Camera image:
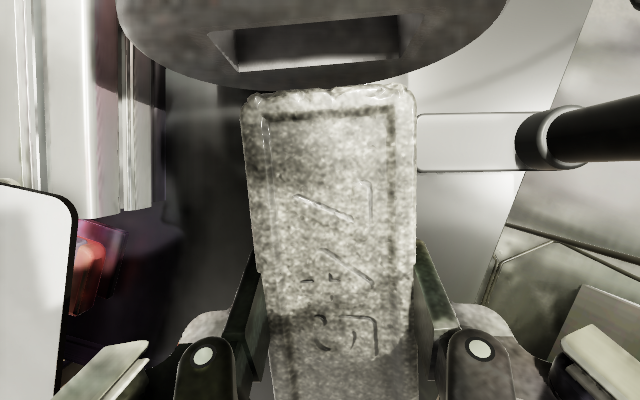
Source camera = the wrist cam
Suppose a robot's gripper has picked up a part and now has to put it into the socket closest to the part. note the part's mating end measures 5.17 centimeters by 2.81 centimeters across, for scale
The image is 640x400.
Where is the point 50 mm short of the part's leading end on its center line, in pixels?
(335, 240)

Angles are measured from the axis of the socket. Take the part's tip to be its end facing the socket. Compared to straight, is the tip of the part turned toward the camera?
Yes

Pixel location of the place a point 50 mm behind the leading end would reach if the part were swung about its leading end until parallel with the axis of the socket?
(336, 244)

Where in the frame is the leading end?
(325, 89)

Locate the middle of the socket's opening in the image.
(316, 47)

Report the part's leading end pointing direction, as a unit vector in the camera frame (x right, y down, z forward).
[-0.07, -0.98, -0.19]

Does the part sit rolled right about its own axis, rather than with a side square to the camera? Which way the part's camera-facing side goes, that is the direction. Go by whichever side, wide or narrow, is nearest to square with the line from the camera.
No

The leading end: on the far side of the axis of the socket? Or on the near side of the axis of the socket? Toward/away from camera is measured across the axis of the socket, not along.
Far side

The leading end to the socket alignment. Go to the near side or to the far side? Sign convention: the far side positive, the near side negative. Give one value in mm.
-12.3

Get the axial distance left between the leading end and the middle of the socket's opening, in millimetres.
8.4 mm

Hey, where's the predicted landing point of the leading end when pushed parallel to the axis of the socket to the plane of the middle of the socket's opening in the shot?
(323, 62)
